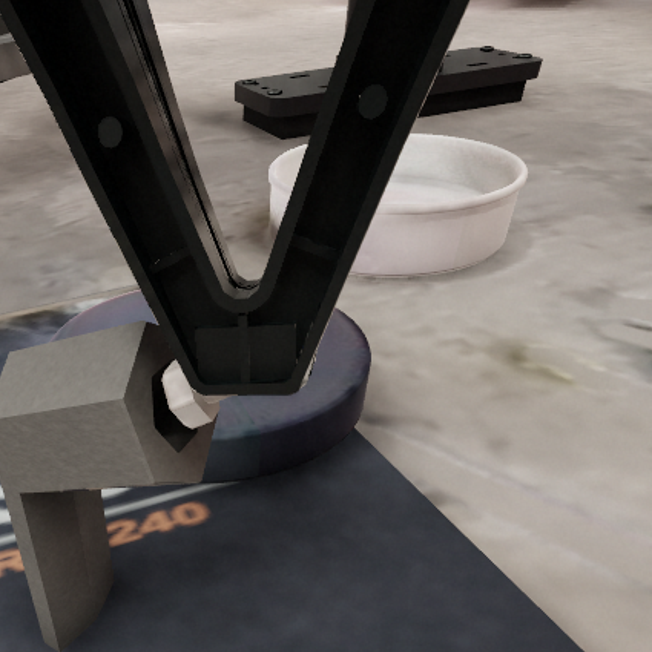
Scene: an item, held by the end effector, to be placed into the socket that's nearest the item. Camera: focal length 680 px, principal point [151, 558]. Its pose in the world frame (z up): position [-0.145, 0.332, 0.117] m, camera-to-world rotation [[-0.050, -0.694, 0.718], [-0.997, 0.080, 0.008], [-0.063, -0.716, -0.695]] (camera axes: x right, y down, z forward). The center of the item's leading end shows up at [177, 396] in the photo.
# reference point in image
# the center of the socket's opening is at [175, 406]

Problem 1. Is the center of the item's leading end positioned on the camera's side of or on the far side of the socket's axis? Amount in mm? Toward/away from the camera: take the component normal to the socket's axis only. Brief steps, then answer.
Leading end at [177, 396], socket at [175, 406]
Gap along the axis ≈ 3.9 mm
Pushed straight in, it lands at [154, 400]
Its miss has a component of 19.7 px towards the camera
Scale that way ≈ 3.76 px/mm
Offset = 19.7 / 3.76 = 5.2 mm
Answer: camera's side, 5.2 mm
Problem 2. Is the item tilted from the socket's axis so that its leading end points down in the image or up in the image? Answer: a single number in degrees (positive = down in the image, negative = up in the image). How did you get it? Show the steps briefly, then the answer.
Leading end at [177, 396]
10 mm back along its center line: [243, 369]
If it were straight, that would be at [242, 387]
The difference has a component of 17.0 px up in the image
At about 7.88 px/mm, that's 17.0 / 7.88 = 2.2 mm
Its rear end leans asin(2.2 / 10) = 13° that way, so its leading end points down in the image
Answer: 13
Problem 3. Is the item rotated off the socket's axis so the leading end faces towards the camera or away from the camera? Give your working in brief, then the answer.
If it were straight, the item would be seen about 58° from end-on
It's seen about 67° from end-on
Its rear end leans 67 - 58 = 9° away from the camera, so its leading end points towards the camera
Answer: towards
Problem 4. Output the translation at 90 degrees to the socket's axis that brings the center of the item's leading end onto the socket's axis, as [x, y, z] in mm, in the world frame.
[3.1, -3.1, -3.1]
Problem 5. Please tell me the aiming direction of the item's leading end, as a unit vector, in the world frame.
[0.23, 0.86, -0.46]
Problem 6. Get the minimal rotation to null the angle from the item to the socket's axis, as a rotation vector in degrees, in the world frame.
[5, -8, -12]
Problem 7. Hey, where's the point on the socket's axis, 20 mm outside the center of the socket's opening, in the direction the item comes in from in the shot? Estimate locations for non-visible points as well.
[303, 387]
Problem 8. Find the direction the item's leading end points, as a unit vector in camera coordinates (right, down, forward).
[-0.84, 0.24, 0.49]
